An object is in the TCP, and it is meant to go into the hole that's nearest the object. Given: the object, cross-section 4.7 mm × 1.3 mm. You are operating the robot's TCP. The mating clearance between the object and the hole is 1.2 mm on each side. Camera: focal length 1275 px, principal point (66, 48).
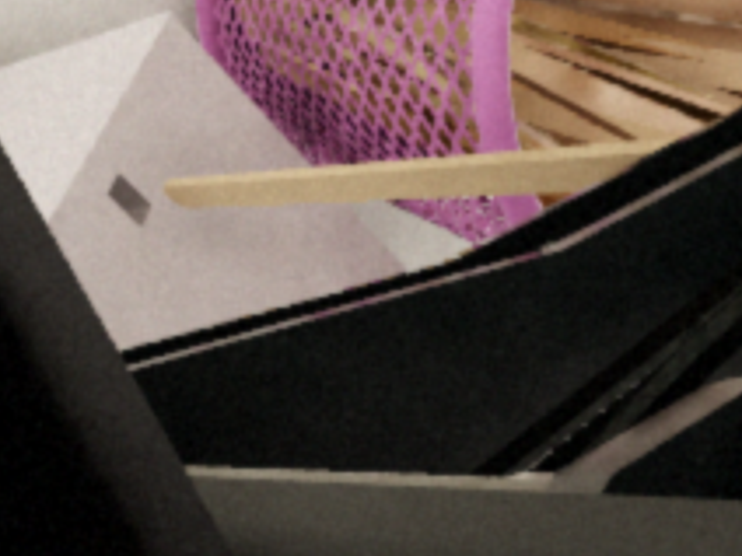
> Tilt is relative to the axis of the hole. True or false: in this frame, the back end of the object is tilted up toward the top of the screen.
False
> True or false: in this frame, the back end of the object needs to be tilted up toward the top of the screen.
True
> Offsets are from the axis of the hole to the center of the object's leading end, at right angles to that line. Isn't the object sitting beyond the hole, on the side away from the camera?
Yes
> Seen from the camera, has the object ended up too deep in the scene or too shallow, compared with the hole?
Too deep
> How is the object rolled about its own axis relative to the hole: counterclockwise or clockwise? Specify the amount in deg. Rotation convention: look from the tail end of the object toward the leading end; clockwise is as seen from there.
Can't tell exactly from this view: probably between 25° clockwise and 6° counterclockwise. A closer look or another angle would help.
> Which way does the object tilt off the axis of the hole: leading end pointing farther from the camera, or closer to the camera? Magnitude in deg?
11° farther
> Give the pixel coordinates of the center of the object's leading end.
(171, 194)
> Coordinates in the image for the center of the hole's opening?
(129, 200)
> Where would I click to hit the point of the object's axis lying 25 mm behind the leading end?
(285, 187)
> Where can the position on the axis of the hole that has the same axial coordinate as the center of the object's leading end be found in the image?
(156, 195)
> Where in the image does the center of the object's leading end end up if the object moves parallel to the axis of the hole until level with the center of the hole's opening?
(144, 198)
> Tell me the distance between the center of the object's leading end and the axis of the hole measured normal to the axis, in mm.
2.7
